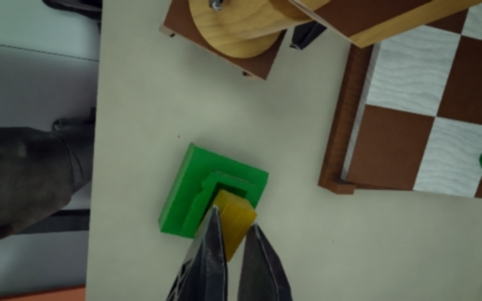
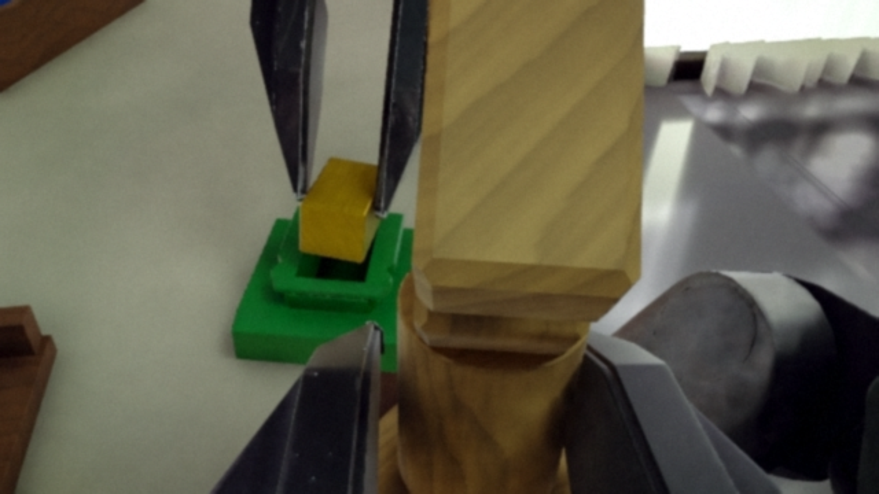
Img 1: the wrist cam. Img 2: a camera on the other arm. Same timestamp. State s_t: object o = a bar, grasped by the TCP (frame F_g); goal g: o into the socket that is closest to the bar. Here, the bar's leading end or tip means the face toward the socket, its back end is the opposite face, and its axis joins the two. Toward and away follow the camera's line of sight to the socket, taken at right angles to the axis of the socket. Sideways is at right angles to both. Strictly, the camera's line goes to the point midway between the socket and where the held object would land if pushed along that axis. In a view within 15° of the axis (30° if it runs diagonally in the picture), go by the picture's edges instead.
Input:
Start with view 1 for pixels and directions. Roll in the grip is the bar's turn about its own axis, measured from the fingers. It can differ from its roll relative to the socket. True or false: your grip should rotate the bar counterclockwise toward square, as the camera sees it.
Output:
True
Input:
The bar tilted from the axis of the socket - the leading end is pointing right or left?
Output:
right
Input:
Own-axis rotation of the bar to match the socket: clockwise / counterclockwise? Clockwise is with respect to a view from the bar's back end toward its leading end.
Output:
counterclockwise
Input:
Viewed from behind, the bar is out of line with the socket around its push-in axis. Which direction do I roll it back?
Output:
Counterclockwise
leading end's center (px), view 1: (221, 217)
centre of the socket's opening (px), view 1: (221, 211)
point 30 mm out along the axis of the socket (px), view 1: (246, 246)
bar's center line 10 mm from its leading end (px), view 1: (226, 228)
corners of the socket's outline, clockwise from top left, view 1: (217, 181), (248, 190), (226, 240), (194, 233)
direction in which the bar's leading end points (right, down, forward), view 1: [-0.29, -0.28, 0.91]
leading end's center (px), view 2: (344, 231)
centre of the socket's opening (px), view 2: (339, 246)
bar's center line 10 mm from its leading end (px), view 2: (345, 197)
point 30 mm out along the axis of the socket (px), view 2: (334, 144)
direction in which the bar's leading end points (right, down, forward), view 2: [-0.12, 0.82, 0.55]
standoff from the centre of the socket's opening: 3.8 mm
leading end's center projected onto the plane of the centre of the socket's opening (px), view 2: (344, 243)
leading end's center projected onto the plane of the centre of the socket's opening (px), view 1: (218, 213)
